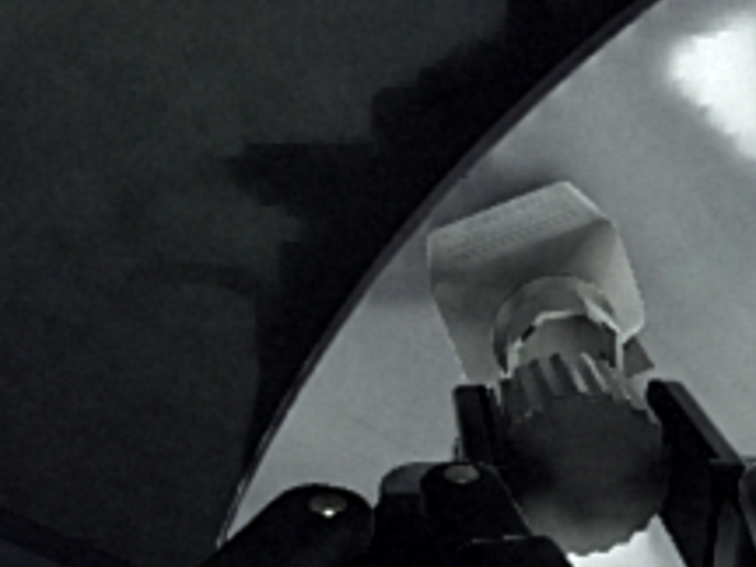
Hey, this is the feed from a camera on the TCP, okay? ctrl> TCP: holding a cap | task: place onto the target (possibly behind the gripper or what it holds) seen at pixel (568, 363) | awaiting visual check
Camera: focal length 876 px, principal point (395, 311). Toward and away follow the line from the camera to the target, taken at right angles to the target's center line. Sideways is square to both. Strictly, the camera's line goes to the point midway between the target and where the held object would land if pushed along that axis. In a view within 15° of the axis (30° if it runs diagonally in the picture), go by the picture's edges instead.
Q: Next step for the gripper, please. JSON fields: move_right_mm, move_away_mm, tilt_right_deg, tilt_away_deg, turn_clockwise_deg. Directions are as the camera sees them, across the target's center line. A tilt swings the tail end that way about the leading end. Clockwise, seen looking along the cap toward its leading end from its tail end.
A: {"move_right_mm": 7.2, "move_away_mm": 4.1, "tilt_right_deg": -1, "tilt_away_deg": 0, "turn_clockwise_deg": 0}
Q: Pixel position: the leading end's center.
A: (561, 431)
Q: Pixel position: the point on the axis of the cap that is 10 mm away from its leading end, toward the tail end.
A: (571, 455)
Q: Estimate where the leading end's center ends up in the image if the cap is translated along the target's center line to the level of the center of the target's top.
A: (533, 360)
